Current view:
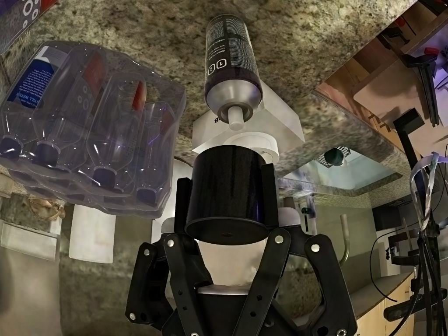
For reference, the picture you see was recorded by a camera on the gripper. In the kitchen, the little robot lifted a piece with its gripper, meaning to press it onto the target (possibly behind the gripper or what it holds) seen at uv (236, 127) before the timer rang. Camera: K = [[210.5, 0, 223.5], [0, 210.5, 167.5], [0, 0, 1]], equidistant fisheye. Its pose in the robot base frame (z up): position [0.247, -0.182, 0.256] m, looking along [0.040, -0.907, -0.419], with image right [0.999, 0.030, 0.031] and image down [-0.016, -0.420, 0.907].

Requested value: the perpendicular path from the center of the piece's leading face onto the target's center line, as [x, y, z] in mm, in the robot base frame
[6.8, -0.4, 0.0]
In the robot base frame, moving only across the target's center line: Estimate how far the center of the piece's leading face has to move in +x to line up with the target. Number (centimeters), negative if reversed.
0.68
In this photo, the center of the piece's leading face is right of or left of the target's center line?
left
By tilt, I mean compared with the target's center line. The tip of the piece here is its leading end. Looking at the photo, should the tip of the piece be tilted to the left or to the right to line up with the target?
To the left.
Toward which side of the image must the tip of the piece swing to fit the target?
Left
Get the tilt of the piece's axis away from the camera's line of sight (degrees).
54.1 degrees
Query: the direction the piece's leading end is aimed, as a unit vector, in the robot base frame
[0.09, -0.20, -0.98]
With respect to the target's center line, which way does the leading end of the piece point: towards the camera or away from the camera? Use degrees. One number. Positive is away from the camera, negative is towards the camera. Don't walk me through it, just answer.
11.9
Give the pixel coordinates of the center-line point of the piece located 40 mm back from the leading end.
[227, 223]
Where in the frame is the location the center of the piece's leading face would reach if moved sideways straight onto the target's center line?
[239, 169]
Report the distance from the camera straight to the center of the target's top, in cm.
16.8 cm
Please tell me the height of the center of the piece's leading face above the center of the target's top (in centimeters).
3.71 cm
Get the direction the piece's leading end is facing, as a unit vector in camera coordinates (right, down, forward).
[0.05, -0.80, 0.59]
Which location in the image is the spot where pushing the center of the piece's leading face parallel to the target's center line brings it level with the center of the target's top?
[228, 127]
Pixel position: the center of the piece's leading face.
[230, 169]
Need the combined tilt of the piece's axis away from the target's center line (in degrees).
12.5 degrees
